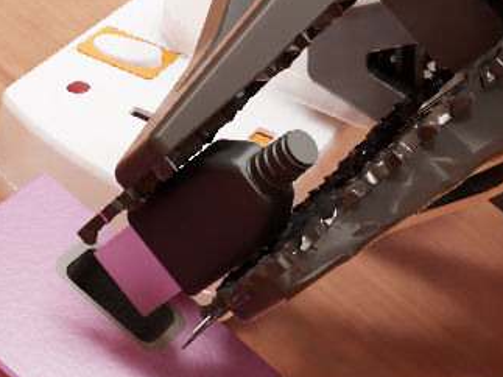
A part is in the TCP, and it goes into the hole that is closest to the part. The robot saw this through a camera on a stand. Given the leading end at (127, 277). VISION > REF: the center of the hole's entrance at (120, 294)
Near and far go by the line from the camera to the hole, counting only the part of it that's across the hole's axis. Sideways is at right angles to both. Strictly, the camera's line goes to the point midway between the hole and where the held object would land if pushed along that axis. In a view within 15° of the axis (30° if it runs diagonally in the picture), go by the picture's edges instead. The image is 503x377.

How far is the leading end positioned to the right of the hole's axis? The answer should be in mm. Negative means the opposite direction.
-0.6
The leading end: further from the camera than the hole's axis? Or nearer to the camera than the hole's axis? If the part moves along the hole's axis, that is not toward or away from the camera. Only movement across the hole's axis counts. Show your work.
Leading end at (127, 277), hole at (120, 294)
Gap along the axis ≈ 4.7 mm
Pushed straight in, it lands at (113, 297)
Its miss has a component of 6.4 px nearer to the camera
Scale that way ≈ 4.45 px/mm
Offset = 6.4 / 4.45 = 1.4 mm
Answer: nearer
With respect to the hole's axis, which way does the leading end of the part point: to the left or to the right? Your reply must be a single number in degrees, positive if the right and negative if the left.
-13
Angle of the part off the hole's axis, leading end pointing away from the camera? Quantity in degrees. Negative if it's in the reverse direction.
9
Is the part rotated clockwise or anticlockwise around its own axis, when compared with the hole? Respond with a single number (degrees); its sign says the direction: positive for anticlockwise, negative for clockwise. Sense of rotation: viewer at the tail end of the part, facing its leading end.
-1
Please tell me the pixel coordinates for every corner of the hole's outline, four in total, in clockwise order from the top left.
(60, 271), (94, 243), (180, 317), (148, 347)
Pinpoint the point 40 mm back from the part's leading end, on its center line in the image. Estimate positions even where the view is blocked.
(288, 157)
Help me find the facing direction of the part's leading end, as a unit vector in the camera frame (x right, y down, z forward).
[-0.54, 0.46, 0.71]
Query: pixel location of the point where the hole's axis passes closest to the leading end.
(134, 274)
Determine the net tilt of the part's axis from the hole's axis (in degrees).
16°
